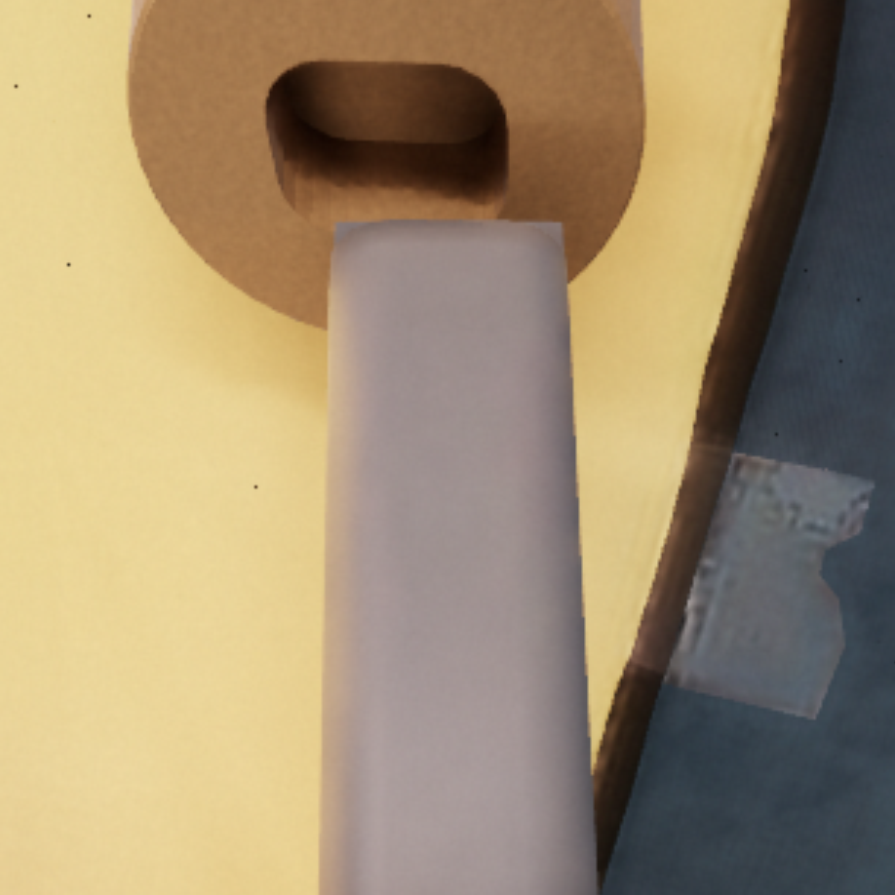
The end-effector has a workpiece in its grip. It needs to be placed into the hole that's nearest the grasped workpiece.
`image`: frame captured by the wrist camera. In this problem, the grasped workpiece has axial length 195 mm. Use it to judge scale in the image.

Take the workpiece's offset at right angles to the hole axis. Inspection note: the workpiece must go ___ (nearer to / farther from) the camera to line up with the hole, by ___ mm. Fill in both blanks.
Nearer to, 0.8 mm
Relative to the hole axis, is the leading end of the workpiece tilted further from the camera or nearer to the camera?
further
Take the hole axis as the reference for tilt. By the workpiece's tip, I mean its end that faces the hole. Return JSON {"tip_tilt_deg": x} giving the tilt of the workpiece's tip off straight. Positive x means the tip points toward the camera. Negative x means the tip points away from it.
{"tip_tilt_deg": -3}
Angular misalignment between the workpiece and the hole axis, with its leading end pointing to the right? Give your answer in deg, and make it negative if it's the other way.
-1
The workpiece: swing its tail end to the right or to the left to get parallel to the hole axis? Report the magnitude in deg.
left, 1°
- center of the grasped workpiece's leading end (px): (449, 220)
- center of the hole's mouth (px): (390, 156)
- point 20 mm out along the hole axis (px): (388, 261)
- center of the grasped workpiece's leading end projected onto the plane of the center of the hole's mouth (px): (449, 163)
